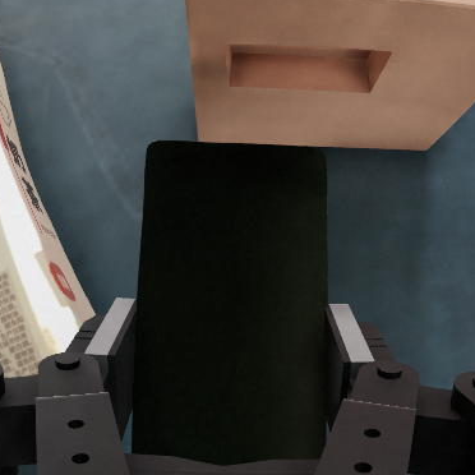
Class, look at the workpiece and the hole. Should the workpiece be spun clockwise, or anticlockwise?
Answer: anticlockwise
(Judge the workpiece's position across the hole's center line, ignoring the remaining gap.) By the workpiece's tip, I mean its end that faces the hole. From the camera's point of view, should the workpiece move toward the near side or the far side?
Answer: Toward the far side.
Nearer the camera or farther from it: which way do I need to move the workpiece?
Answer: Farther from it.
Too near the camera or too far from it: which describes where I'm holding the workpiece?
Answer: Too near the camera.
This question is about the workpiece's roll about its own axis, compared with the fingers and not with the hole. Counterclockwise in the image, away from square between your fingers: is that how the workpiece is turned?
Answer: No
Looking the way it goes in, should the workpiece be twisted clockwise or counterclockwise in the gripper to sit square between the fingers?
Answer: It should be twisted counterclockwise in the gripper.
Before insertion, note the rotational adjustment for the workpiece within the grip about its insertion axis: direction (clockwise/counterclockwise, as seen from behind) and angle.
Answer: Counterclockwise, 5°
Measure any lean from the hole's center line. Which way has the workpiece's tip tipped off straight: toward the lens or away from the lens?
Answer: Away from the lens, by 2°.
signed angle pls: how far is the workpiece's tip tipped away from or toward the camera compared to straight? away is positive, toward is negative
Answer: +2°
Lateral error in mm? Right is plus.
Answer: -21 mm
